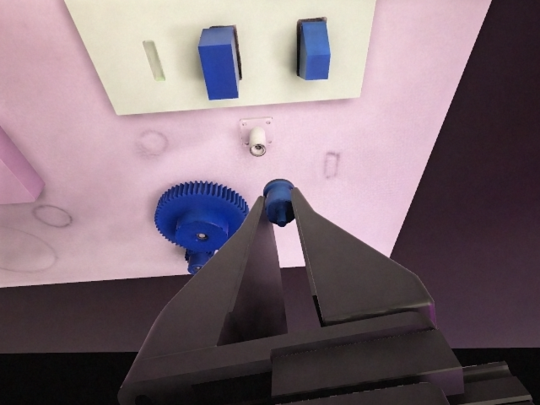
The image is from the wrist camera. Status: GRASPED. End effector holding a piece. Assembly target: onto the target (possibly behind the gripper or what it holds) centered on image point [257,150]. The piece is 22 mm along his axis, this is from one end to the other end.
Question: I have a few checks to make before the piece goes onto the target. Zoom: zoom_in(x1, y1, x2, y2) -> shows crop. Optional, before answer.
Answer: zoom_in(210, 100, 360, 250)
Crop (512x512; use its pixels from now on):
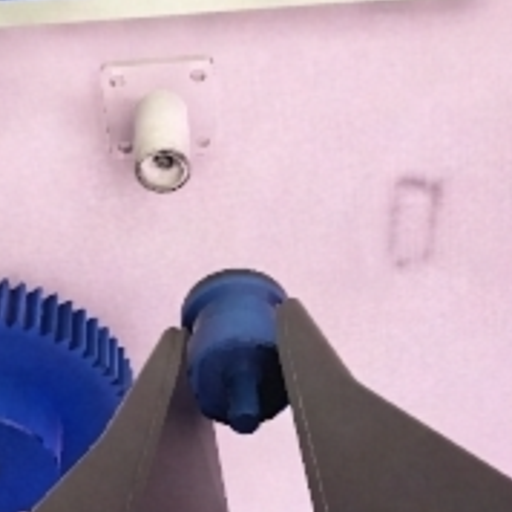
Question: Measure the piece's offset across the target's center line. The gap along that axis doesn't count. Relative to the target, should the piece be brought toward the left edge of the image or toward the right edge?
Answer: It should be brought toward the left edge.
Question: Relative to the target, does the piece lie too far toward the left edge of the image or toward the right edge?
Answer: It lies too far toward the right edge.
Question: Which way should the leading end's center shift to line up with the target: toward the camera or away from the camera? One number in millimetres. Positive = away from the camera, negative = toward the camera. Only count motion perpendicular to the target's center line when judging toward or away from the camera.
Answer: 0.7
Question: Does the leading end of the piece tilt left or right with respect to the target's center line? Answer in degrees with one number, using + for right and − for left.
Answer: 1
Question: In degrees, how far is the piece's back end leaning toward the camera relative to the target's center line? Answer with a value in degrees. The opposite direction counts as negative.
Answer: 11
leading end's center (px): [236, 314]
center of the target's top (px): [162, 172]
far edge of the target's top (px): [164, 194]
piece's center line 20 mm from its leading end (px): [244, 412]
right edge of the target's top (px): [191, 170]
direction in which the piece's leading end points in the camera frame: [-0.02, -0.58, 0.81]
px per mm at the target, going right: 6.7
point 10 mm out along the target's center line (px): [164, 215]
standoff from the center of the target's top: 31.1 mm
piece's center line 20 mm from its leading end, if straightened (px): [247, 437]
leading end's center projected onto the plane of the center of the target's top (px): [222, 164]
